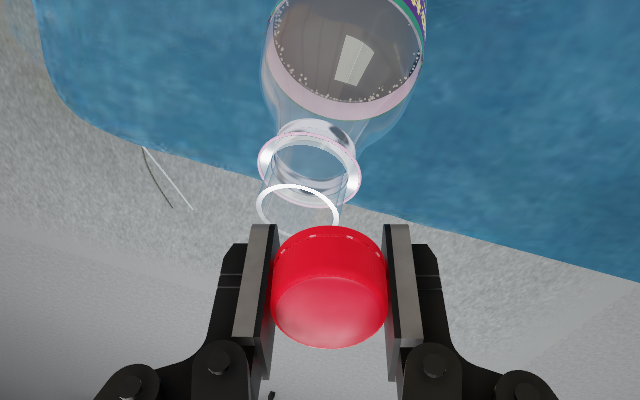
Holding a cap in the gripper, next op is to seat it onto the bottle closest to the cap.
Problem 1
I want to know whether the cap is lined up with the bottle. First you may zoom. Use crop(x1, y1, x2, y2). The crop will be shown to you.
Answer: crop(180, 110, 470, 400)
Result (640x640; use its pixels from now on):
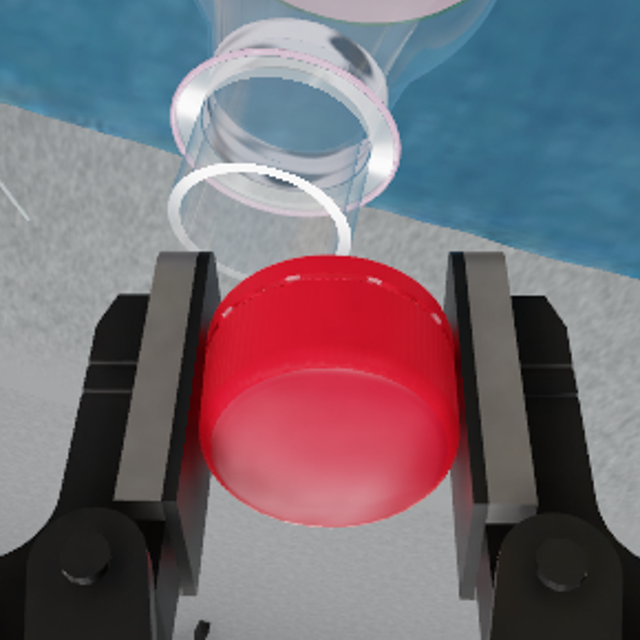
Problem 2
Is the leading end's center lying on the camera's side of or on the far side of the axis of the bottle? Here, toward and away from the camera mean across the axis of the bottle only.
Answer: far side
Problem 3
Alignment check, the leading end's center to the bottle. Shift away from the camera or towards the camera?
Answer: towards
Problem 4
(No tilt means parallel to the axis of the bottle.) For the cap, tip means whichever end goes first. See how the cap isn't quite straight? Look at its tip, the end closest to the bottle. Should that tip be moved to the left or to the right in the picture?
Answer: Right
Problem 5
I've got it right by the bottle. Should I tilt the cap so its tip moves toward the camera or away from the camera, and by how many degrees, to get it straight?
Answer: Tip toward the camera, 14°
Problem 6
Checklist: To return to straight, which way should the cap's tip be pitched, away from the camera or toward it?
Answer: The tip should be pitched 14° toward the camera.
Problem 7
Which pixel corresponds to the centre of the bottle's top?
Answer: (258, 228)
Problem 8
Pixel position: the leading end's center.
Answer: (329, 348)
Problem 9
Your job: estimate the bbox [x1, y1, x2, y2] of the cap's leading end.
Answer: [207, 254, 451, 431]
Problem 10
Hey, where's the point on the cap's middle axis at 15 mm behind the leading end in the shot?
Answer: (329, 439)
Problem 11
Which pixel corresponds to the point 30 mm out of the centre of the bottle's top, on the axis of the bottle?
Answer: (201, 424)
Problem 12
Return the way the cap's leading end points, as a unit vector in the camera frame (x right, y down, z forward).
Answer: [0.02, -0.60, 0.80]
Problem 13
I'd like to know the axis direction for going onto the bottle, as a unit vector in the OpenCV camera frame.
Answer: [0.19, -0.74, 0.65]
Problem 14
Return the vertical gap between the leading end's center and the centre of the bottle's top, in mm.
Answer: 14 mm
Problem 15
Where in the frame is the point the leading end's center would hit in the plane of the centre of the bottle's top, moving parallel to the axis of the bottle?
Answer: (349, 259)
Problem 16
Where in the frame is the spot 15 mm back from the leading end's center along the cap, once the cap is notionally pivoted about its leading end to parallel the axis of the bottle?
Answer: (306, 454)
